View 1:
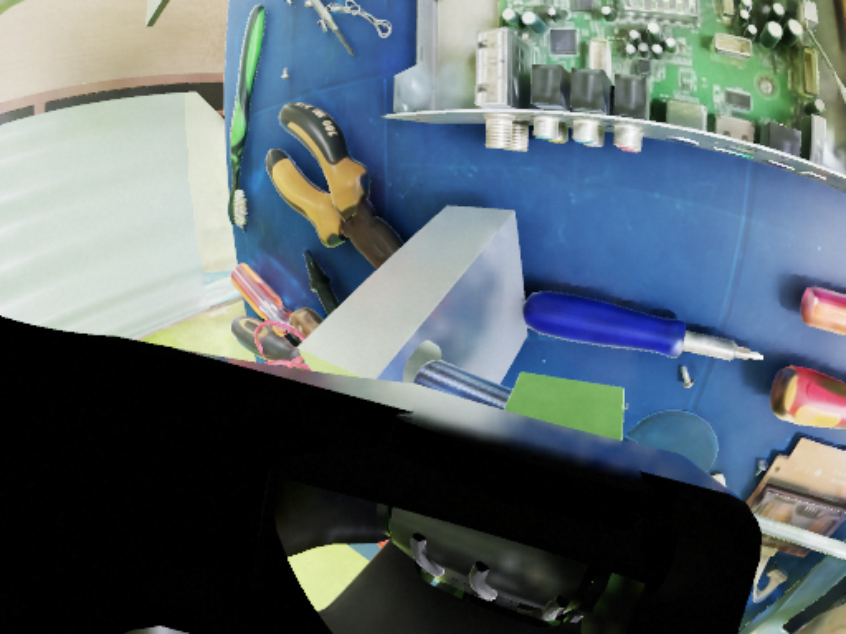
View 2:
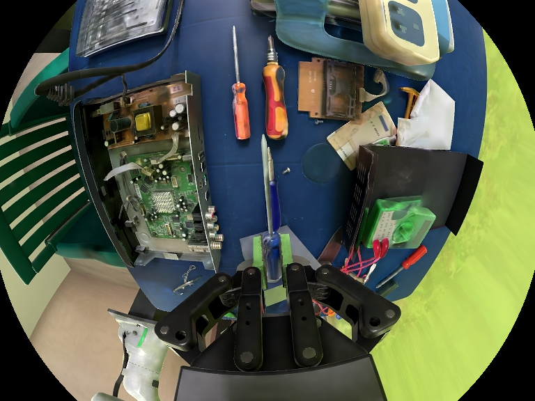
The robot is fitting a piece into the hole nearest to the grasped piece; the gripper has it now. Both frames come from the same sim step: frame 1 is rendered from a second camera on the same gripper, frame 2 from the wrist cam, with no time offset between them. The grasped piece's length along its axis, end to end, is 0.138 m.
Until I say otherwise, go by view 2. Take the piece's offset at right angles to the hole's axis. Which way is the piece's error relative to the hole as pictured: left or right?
Right
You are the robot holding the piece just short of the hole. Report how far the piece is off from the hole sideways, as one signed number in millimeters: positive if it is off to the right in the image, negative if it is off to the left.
+2.0 mm
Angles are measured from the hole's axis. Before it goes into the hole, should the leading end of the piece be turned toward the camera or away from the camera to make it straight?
toward
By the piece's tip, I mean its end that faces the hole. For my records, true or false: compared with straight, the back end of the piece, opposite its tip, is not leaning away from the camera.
True
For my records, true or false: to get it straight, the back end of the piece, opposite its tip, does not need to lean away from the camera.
False
